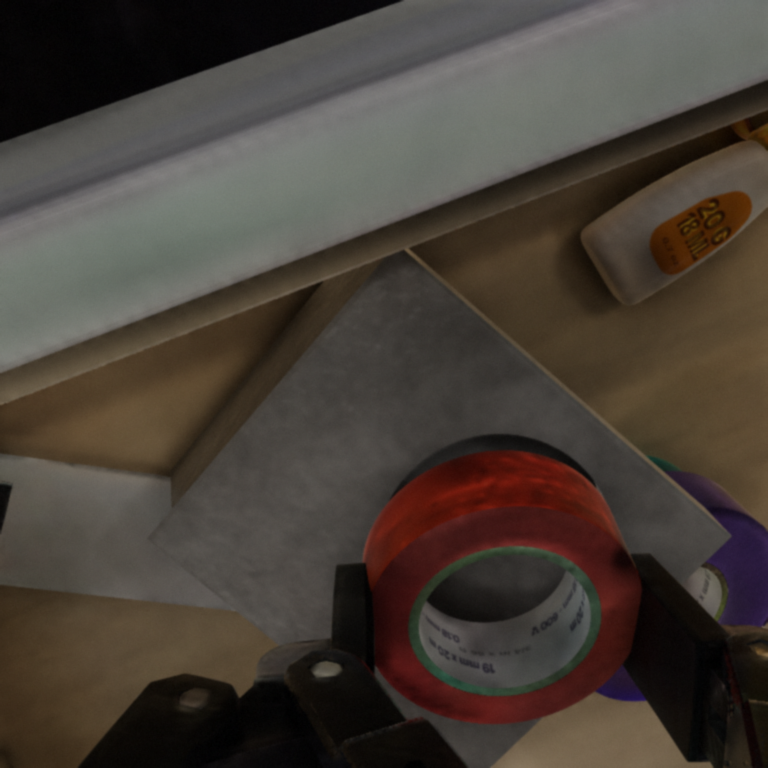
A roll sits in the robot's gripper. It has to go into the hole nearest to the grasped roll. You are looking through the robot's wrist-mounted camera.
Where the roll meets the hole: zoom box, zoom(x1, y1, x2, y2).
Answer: zoom(210, 298, 680, 768)
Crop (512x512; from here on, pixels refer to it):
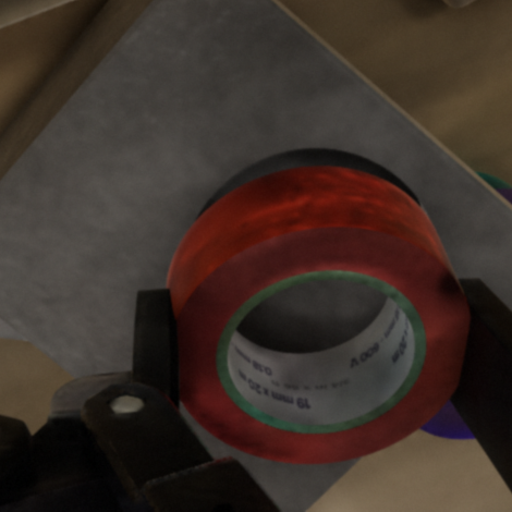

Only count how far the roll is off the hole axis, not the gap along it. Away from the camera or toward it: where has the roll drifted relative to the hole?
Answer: Toward it

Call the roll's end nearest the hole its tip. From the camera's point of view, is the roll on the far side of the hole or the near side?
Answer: The near side

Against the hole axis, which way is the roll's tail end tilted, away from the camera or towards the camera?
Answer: Away

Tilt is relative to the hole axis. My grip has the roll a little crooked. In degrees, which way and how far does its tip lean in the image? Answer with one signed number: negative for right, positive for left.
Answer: 4°

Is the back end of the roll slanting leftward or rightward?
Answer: It slants rightward.
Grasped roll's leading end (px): [305, 285]
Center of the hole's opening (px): [310, 269]
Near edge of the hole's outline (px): [289, 148]
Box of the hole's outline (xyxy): [183, 148, 439, 384]
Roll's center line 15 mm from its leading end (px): [319, 337]
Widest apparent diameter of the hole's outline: 256 px
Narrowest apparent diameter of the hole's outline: 235 px
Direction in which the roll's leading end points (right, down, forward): [-0.04, -0.40, 0.91]
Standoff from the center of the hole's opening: 18.0 mm
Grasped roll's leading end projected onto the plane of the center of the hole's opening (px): [299, 250]
